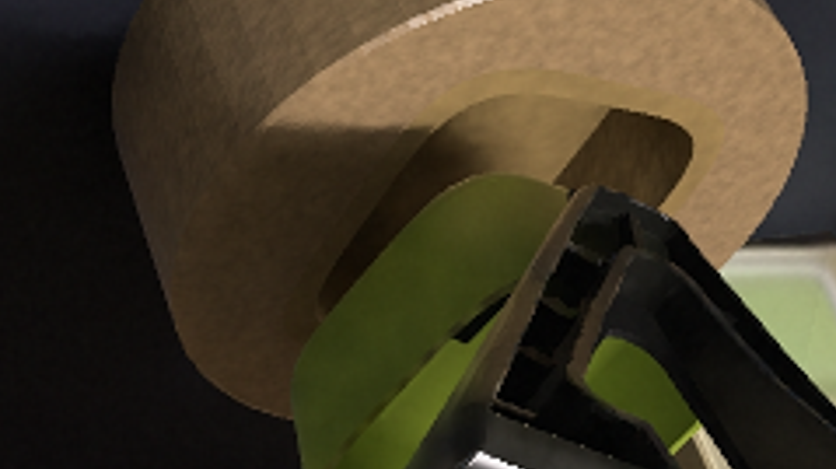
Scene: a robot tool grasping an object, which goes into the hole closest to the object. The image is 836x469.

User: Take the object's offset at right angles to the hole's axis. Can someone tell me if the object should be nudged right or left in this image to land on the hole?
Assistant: It should be nudged right.
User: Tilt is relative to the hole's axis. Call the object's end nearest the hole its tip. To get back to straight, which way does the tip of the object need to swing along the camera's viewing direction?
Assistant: Toward the camera
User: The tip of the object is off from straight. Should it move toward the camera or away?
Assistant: toward
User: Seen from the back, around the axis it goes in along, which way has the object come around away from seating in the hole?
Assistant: Clockwise
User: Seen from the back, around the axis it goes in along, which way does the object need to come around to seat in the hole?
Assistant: Counterclockwise
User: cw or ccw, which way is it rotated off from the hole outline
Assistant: cw
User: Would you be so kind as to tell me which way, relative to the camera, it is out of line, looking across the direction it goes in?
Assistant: Toward the camera
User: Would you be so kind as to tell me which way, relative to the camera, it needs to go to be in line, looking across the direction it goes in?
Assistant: Away from the camera
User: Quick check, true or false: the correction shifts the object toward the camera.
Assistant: False
